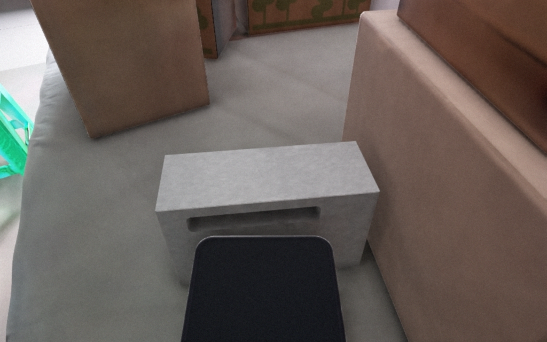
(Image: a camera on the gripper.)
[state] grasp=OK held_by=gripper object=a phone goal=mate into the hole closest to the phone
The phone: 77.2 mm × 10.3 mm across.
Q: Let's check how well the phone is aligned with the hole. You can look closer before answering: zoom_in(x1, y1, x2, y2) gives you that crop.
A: zoom_in(120, 72, 390, 342)
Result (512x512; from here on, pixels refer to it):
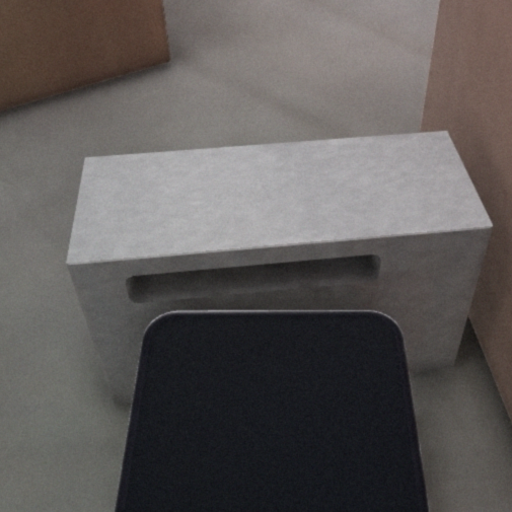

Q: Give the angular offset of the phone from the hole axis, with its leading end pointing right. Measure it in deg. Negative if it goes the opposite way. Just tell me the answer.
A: 6

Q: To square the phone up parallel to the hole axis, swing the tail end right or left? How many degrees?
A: 6 degrees right

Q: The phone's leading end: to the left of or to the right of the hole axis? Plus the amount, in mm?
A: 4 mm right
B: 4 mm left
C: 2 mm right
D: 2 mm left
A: A

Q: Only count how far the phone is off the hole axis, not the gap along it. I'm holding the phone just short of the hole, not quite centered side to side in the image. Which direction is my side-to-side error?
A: Rightward.

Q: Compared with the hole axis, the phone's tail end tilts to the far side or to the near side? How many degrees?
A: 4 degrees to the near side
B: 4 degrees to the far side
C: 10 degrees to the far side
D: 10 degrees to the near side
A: B

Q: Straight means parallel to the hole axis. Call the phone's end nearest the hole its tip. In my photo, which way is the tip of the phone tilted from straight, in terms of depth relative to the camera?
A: Toward the camera

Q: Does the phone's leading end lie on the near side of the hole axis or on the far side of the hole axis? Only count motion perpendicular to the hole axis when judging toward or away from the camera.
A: Far side

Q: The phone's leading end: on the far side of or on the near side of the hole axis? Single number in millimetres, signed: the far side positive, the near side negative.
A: 4

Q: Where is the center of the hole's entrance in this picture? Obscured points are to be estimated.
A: (255, 278)

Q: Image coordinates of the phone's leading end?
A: (273, 316)

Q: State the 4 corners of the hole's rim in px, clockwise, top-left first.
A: (123, 276), (381, 253), (378, 280), (130, 304)

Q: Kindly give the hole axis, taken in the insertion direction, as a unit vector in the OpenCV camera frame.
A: [-0.12, -0.66, 0.74]

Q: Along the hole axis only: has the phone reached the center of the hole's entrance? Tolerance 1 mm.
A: No

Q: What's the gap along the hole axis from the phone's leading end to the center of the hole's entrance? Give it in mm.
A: 12 mm

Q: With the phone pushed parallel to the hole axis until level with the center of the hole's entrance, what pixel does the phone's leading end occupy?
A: (270, 285)

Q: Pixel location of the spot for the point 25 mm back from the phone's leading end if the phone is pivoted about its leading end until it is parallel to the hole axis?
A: (282, 388)
